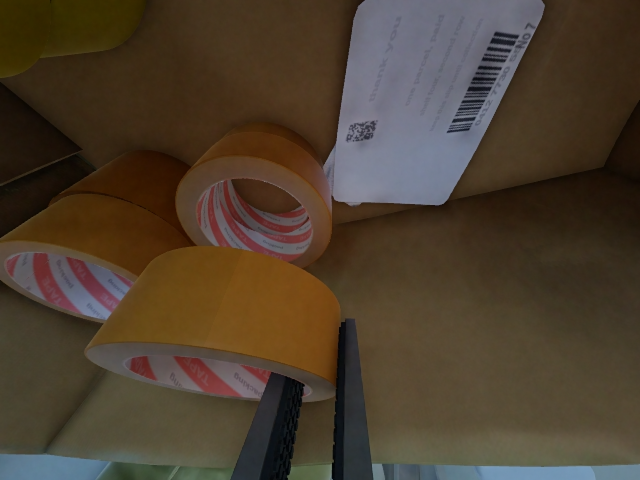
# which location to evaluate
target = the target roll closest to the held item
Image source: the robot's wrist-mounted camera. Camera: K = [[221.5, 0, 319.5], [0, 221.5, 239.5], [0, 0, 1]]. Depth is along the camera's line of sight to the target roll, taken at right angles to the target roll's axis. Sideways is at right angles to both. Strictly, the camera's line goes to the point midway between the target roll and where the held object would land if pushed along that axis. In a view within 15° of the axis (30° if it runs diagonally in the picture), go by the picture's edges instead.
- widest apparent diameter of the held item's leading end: 199 px
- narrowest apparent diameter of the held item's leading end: 87 px
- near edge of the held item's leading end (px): (267, 254)
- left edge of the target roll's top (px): (174, 204)
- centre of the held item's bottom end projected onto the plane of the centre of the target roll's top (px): (266, 241)
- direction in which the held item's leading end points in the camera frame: [0.07, -0.73, 0.68]
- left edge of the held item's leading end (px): (146, 282)
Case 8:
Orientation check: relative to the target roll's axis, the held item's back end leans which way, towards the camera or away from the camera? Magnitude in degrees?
away, 3.6 degrees
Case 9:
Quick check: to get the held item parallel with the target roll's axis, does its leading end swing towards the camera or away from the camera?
away
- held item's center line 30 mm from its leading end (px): (228, 368)
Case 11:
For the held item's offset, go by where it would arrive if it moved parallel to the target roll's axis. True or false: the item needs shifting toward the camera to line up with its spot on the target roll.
True
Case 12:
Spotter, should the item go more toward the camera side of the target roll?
Yes
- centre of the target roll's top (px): (256, 229)
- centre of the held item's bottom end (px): (248, 306)
